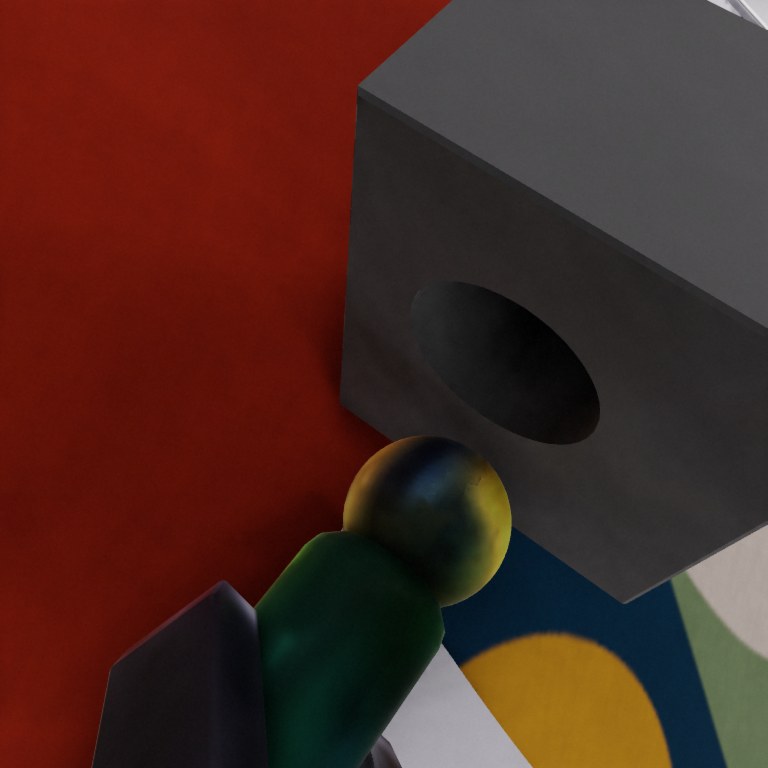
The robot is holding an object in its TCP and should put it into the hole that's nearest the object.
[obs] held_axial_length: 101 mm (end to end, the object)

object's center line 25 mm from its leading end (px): (380, 583)
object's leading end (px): (473, 457)
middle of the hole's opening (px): (499, 367)
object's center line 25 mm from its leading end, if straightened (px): (380, 583)
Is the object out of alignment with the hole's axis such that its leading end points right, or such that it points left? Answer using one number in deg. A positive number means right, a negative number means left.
0.0
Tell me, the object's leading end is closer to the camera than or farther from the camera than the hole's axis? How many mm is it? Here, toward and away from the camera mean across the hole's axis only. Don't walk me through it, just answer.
18.3 mm farther
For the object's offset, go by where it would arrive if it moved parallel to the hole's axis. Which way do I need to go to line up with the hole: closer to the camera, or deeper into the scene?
Closer to the camera.
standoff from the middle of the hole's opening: 5.5 mm
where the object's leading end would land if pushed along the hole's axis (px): (491, 432)
